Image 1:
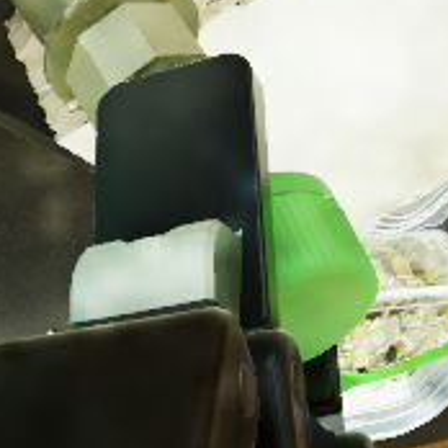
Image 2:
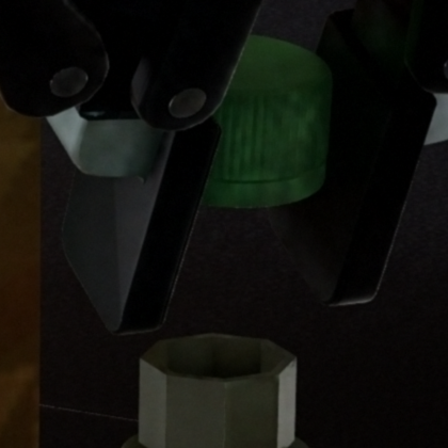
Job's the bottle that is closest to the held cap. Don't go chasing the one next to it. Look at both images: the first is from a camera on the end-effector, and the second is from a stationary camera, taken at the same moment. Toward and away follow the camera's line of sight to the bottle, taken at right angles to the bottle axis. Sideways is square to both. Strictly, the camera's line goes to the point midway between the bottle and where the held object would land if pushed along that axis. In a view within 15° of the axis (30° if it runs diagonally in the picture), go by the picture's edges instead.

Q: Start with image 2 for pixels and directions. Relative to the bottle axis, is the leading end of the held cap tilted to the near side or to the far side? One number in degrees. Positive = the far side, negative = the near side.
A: 5

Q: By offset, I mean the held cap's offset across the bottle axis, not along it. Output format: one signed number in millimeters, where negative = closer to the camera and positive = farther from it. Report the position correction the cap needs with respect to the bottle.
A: -0.6

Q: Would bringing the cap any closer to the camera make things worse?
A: No

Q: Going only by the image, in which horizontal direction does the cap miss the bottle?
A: Rightward

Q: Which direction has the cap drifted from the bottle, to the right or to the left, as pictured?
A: It has drifted to the right.

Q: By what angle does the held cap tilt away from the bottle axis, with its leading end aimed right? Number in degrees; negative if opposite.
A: -3

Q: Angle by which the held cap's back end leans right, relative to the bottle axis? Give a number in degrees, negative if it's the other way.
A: 3
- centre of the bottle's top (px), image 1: (161, 107)
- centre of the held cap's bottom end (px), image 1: (245, 234)
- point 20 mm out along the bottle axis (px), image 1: (222, 202)
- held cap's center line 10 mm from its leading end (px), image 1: (273, 293)
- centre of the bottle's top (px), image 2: (218, 357)
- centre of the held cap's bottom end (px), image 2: (227, 172)
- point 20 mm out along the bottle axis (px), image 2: (221, 215)
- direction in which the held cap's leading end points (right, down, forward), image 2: [-0.06, 0.92, 0.38]
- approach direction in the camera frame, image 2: [-0.02, 0.96, 0.29]
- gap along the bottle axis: 25.8 mm
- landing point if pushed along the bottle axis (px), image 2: (223, 355)
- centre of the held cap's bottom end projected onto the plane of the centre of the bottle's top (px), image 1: (165, 109)

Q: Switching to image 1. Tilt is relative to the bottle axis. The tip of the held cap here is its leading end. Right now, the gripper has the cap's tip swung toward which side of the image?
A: Right
